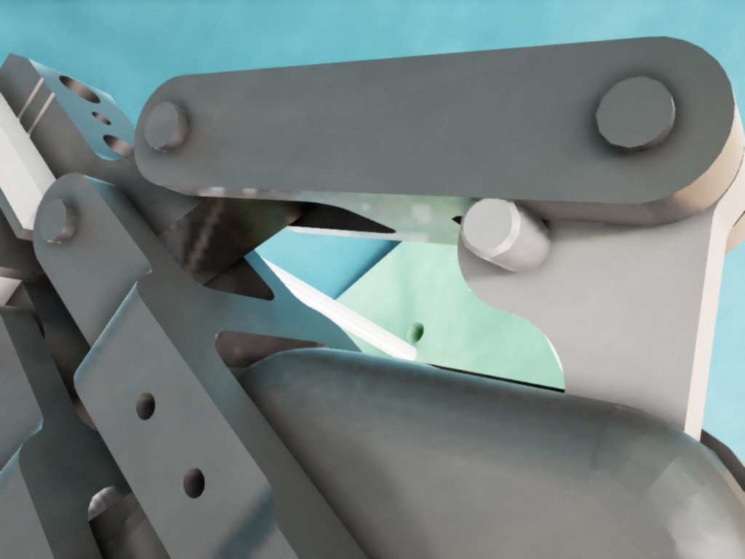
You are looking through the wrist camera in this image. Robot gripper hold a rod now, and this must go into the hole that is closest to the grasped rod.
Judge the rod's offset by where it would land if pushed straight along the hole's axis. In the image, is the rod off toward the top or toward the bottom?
Bottom
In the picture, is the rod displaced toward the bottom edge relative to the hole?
Yes
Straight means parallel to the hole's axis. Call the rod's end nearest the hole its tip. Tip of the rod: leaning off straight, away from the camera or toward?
Toward
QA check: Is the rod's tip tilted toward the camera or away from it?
The tip is tilted 7° toward the camera.
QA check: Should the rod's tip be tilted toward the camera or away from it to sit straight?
The tip should be tilted 7° away from the camera.
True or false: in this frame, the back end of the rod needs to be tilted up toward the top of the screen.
False
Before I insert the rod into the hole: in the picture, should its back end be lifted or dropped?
Dropped
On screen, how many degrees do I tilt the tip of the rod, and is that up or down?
3°, up
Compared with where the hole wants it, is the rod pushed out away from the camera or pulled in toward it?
Pulled in
